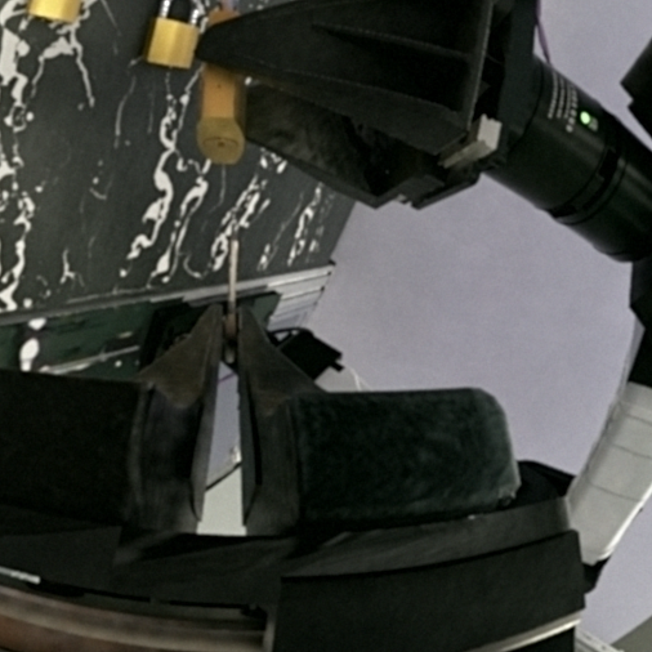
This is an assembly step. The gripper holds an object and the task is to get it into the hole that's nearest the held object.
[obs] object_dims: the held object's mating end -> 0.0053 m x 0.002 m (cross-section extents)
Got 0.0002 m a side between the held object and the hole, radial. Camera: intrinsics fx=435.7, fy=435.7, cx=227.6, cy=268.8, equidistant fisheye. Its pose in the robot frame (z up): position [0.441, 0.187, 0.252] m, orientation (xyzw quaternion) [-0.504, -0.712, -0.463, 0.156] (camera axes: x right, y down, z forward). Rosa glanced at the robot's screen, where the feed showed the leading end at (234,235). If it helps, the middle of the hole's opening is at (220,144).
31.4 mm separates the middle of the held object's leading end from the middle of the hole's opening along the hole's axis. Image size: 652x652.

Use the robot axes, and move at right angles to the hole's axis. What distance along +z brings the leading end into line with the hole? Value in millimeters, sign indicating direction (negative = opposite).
-5.3
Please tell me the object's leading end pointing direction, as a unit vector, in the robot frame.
[-0.90, -0.11, -0.43]
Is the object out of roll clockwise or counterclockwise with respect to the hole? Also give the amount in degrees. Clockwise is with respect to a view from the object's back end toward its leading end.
Hard to tell from this view: probably between 24° clockwise and 13° counterclockwise. I'd look again from closer, or from another side.
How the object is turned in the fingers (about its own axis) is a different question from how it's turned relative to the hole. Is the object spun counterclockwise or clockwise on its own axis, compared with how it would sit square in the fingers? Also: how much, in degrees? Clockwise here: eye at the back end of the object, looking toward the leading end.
Can't tell exactly from this view: probably between 22° clockwise and 15° counterclockwise. I'd look again from closer, or from another side.
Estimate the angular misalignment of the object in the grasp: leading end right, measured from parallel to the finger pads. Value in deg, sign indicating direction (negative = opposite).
1
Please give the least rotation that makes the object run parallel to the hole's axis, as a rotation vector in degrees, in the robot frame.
[3, -4, -5]
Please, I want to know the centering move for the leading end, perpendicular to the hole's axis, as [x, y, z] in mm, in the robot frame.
[3.0, -1.7, -5.3]
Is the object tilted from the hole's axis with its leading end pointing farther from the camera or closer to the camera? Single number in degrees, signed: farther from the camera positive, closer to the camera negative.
-7
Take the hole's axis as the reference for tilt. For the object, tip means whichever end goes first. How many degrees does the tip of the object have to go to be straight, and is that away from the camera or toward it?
7°, away from the camera
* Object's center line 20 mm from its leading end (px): (231,297)
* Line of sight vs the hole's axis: 71°
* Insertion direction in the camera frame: [0.05, -1.00, 0.04]
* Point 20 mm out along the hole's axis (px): (217,201)
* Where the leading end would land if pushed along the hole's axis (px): (238,143)
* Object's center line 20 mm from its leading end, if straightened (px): (231,297)
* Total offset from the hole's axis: 6.3 mm
